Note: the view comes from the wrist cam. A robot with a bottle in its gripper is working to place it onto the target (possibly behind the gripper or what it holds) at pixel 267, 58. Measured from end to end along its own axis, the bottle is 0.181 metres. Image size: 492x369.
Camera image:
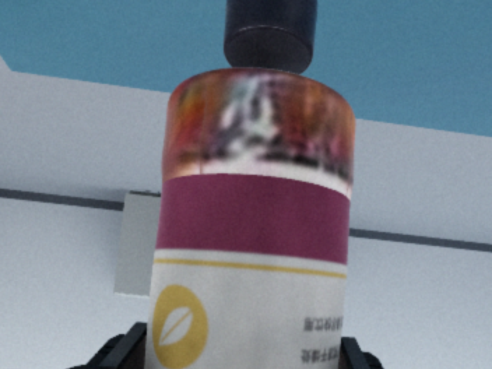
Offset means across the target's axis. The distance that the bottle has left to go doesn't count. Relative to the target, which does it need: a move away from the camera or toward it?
toward
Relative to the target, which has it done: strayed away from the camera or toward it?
away
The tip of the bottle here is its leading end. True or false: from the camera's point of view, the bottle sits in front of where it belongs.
False
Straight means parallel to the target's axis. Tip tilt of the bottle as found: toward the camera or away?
As found, the tip is tilted 6° toward the camera.
